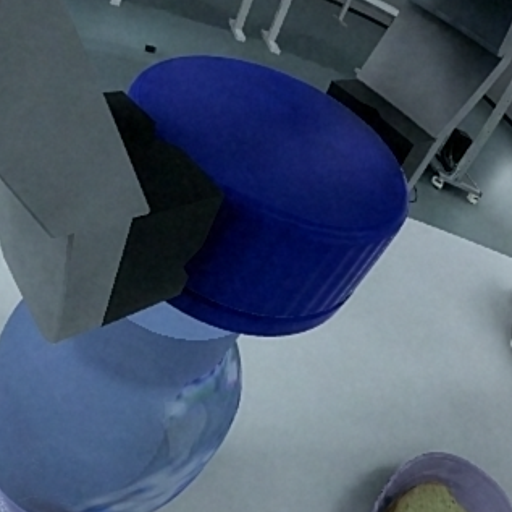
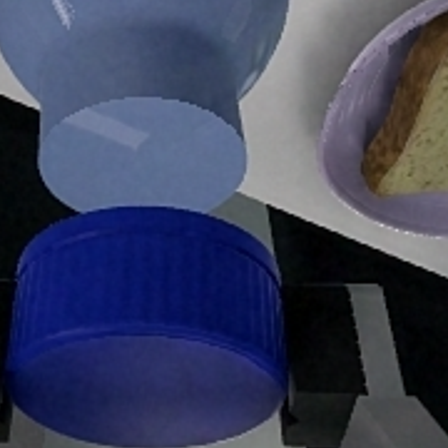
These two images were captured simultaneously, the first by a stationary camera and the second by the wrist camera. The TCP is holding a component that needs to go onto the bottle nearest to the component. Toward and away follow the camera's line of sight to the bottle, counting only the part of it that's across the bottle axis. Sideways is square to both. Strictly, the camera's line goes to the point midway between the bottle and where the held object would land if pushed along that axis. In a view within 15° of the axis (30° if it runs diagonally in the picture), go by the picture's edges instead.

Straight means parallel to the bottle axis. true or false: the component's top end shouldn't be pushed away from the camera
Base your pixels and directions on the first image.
false
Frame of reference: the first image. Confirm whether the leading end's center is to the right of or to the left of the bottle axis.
right
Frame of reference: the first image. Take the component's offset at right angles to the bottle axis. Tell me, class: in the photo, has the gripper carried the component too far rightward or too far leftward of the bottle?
It has carried it too far rightward.
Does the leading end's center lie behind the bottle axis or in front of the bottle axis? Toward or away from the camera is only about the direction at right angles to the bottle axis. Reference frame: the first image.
in front
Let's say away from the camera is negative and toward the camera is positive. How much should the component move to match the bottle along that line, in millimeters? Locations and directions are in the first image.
-3.5 mm
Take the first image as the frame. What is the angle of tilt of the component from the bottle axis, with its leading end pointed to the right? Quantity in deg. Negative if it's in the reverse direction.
2
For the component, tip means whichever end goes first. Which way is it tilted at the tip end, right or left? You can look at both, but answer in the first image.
right
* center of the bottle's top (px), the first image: (175, 260)
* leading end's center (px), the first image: (234, 221)
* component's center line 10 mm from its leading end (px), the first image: (259, 170)
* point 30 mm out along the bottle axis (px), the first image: (240, 119)
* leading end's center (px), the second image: (148, 279)
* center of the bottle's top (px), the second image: (143, 167)
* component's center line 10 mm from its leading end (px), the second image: (146, 342)
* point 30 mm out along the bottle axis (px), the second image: (149, 346)
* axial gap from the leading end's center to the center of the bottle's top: 16.2 mm
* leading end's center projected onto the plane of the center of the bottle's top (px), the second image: (145, 191)
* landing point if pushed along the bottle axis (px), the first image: (197, 287)
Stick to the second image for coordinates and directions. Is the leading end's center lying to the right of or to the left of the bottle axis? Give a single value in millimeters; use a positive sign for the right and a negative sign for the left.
0.2
